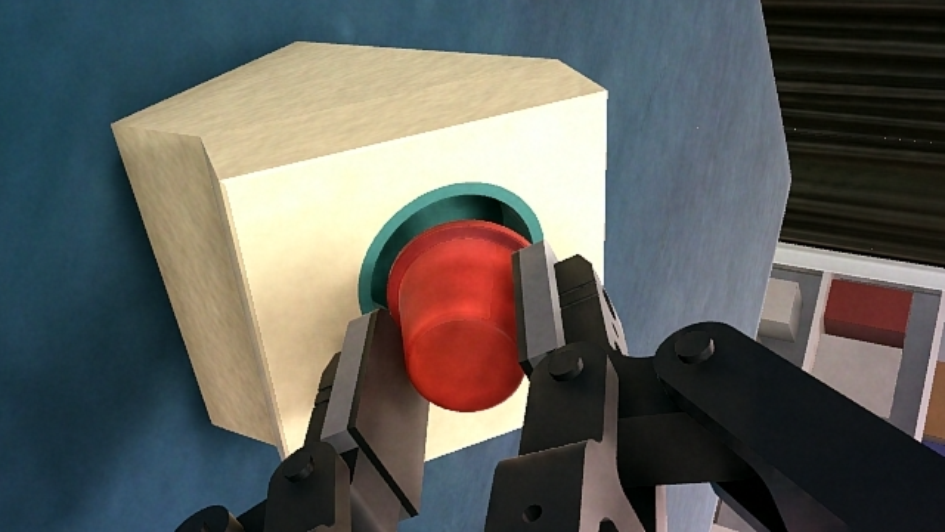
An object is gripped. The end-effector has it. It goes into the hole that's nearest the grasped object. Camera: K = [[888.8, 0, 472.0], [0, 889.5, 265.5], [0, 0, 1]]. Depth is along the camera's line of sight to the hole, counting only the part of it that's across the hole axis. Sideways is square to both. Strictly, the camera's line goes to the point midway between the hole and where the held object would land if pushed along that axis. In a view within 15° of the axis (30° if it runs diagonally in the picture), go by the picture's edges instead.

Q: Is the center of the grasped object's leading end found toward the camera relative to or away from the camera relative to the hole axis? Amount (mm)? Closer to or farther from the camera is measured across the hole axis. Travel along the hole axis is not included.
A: toward, 1 mm
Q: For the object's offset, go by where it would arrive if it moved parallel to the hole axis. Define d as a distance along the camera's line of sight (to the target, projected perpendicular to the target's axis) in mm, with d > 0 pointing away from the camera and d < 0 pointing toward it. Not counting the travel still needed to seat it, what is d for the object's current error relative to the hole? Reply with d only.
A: -1
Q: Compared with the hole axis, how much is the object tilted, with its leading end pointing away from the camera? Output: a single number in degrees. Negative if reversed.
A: 14.4
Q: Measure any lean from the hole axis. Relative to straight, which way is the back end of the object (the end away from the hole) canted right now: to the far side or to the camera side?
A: Camera side
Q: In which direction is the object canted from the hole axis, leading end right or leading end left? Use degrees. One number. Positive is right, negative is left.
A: 20.2
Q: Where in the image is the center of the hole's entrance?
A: [455, 274]
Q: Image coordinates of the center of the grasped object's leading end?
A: [469, 292]
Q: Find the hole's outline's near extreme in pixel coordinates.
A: [409, 216]
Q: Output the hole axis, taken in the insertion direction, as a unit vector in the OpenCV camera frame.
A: [-0.40, -0.47, 0.79]
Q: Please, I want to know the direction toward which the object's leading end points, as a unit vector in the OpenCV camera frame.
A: [0.02, -0.50, 0.87]
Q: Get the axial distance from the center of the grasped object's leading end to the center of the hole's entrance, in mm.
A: 8 mm
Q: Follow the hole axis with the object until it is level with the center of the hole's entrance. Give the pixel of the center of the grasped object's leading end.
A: [454, 272]
